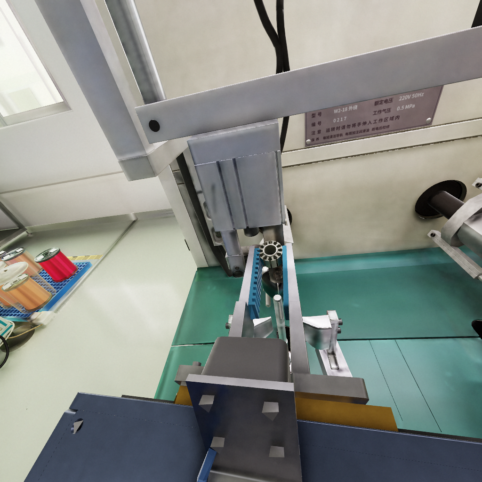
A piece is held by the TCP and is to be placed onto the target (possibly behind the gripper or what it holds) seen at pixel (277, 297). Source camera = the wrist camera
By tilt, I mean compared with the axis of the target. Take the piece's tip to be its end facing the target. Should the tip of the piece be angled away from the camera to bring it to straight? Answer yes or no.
no
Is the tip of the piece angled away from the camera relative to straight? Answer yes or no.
yes
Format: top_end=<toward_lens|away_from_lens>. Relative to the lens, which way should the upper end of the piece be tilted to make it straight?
top_end=away_from_lens
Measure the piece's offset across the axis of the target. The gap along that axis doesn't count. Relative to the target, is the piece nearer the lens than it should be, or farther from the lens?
Farther
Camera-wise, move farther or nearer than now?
Nearer
